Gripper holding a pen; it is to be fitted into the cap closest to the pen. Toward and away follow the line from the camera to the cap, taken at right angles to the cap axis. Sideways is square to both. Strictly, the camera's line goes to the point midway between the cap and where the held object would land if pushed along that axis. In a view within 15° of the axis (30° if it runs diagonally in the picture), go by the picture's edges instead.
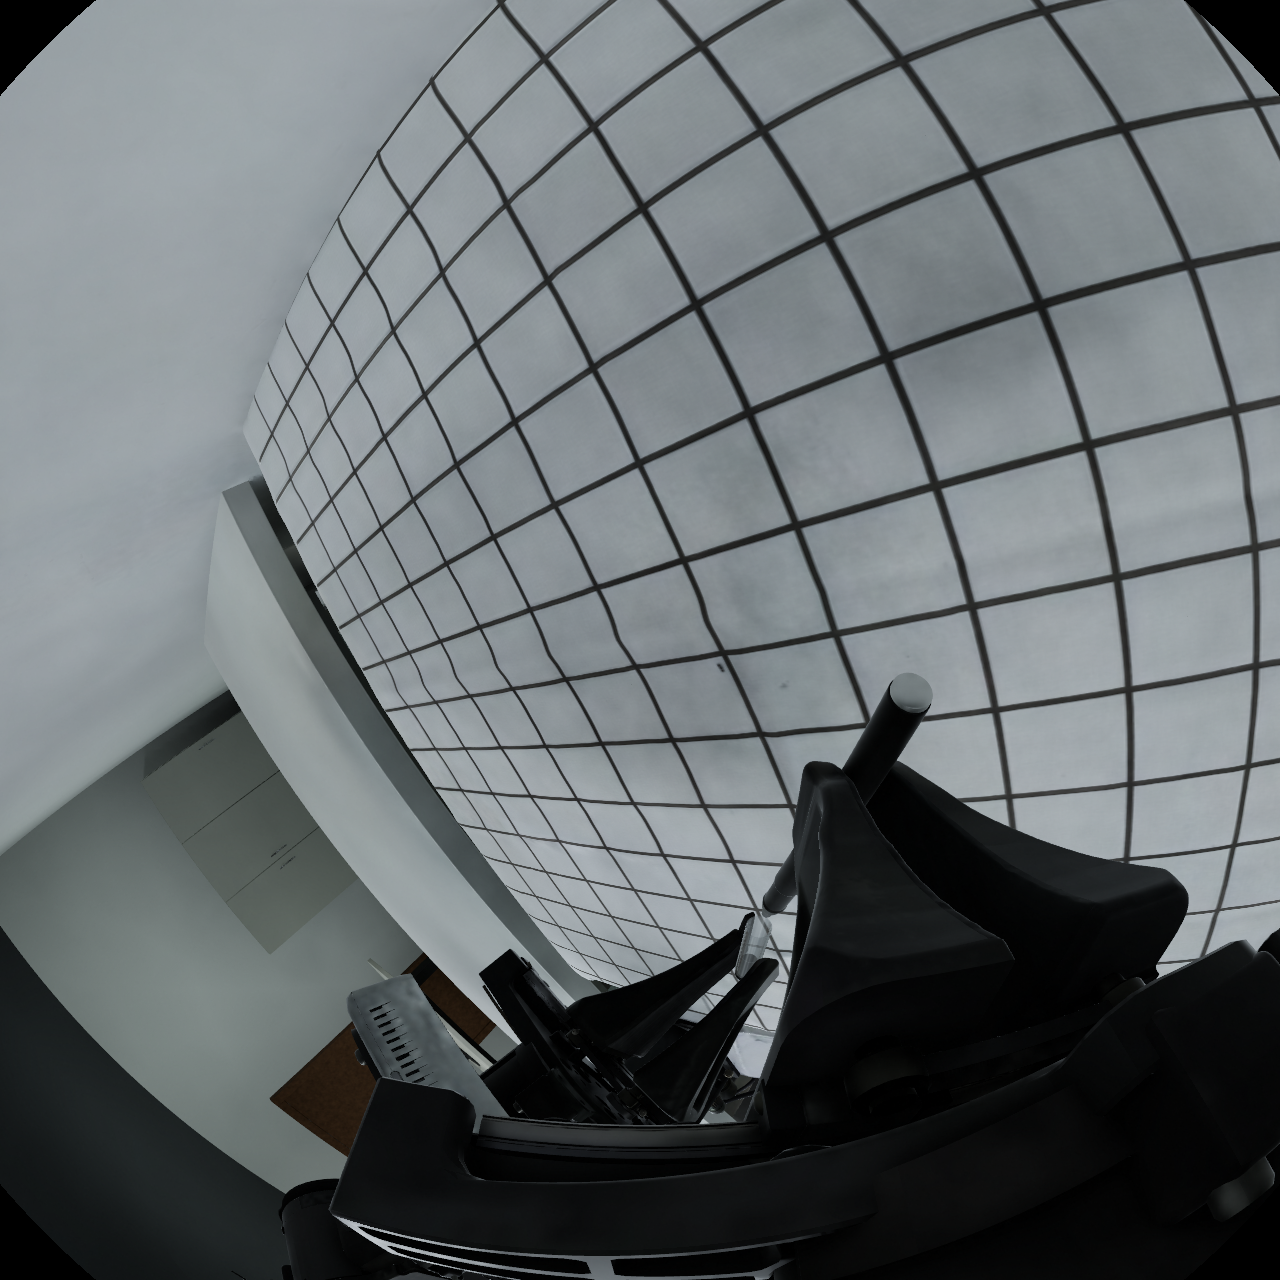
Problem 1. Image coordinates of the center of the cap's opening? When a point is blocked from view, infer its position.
(759, 926)

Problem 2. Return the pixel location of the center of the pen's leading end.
(766, 913)

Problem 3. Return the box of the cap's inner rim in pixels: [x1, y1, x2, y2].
[746, 916, 771, 937]

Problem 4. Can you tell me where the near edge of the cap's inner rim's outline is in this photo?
(756, 937)

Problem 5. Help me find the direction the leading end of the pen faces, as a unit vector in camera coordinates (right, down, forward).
[0.00, 0.66, 0.75]

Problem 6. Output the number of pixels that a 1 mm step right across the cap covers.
2.7

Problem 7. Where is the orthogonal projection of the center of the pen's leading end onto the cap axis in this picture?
(761, 917)

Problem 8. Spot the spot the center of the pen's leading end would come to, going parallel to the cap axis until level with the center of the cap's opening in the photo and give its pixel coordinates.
(763, 922)

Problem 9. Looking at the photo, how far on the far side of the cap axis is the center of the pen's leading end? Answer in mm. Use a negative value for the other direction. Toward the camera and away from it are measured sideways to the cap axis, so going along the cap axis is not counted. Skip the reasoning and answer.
2

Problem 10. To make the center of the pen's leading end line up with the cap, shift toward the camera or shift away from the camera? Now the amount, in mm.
Toward, 2 mm

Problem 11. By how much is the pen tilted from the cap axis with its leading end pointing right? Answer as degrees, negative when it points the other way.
-6

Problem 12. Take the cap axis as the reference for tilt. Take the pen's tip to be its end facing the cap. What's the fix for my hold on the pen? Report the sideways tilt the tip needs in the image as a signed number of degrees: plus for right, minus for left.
6°

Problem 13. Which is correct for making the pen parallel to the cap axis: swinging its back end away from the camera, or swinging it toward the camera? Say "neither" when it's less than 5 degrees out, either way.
Away

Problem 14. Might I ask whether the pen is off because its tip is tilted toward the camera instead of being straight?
No

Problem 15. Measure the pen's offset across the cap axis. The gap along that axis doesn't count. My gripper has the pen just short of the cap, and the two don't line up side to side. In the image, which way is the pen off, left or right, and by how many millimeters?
Right, 1 mm

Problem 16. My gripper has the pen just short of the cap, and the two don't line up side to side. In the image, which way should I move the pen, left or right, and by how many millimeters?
Left, 1 mm
